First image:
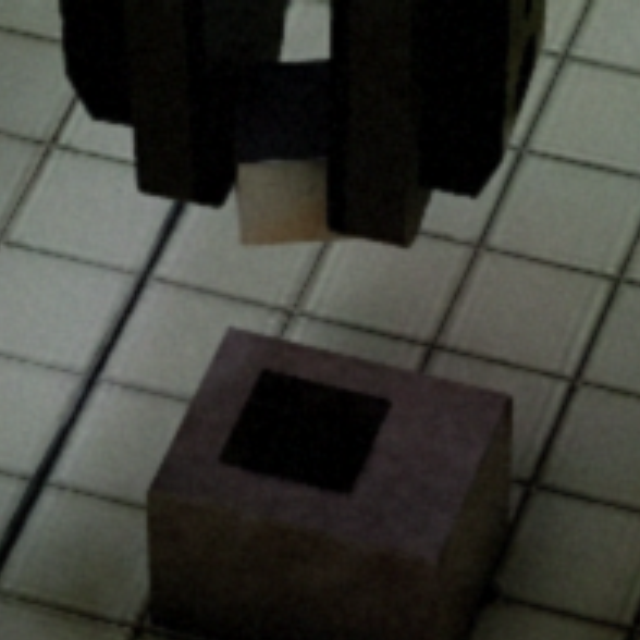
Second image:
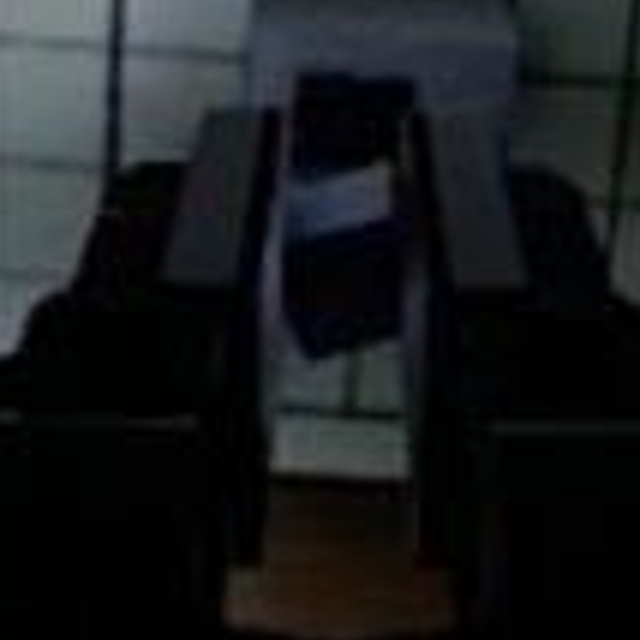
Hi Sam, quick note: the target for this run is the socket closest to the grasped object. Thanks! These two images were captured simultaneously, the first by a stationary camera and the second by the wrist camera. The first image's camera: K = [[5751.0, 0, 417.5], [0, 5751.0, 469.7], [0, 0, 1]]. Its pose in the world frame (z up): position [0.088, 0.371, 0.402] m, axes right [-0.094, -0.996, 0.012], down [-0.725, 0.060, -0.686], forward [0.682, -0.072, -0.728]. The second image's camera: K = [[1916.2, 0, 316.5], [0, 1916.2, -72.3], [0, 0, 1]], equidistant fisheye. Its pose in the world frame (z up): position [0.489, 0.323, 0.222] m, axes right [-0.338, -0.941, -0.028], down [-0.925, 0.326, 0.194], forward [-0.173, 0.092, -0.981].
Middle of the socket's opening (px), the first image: (305, 431)
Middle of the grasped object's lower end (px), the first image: (301, 193)
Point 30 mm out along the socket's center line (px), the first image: (304, 184)
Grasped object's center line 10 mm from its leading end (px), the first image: (300, 114)
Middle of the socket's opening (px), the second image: (352, 132)
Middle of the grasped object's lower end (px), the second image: (347, 235)
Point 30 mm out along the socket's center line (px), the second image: (349, 235)
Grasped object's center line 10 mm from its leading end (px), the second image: (348, 287)
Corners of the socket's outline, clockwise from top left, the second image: (296, 70), (418, 79), (408, 192), (288, 184)
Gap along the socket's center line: 29.1 mm
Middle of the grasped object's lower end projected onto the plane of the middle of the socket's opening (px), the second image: (351, 134)
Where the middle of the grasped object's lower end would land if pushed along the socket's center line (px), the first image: (303, 433)

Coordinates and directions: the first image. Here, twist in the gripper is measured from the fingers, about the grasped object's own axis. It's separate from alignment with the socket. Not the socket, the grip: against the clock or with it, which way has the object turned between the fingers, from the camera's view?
against

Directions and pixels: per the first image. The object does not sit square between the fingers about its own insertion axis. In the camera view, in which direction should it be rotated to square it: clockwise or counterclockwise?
Clockwise

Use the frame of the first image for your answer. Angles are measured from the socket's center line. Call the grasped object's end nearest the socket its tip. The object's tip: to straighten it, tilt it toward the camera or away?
Toward, by 5°.

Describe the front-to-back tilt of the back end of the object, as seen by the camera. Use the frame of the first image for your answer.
Leaning toward the camera

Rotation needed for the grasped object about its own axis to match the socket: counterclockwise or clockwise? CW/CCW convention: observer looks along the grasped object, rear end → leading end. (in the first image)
Clockwise

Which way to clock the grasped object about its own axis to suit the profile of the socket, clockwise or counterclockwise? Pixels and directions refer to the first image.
Clockwise
